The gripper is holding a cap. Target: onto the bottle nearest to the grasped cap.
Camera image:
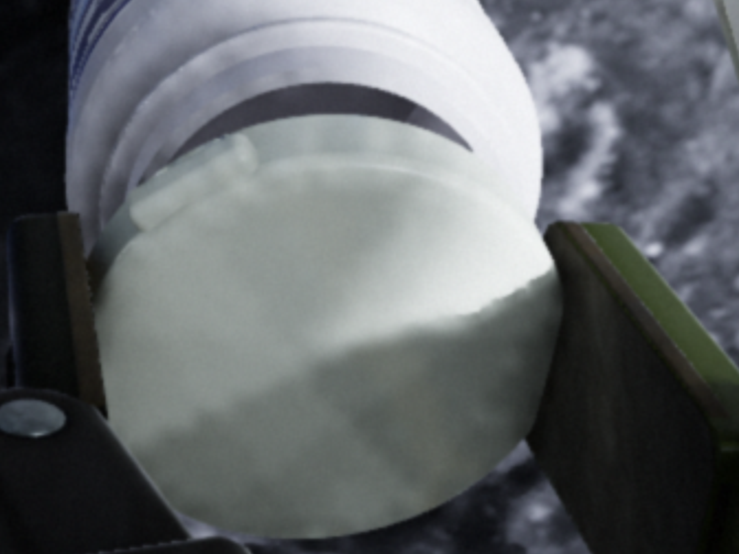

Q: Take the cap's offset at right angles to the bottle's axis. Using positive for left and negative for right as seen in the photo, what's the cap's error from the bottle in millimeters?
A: +2 mm
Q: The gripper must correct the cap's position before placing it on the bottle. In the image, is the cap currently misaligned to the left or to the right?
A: To the left
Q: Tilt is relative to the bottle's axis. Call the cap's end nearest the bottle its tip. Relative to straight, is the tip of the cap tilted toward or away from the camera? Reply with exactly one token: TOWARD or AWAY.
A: TOWARD
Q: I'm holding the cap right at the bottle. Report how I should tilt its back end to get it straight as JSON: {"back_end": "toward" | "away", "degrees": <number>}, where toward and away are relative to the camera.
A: {"back_end": "toward", "degrees": 9.3}
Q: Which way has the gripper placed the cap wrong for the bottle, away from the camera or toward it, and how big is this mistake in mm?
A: Away from the camera, 2 mm.
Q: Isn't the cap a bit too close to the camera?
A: No
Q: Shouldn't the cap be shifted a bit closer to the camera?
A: Yes
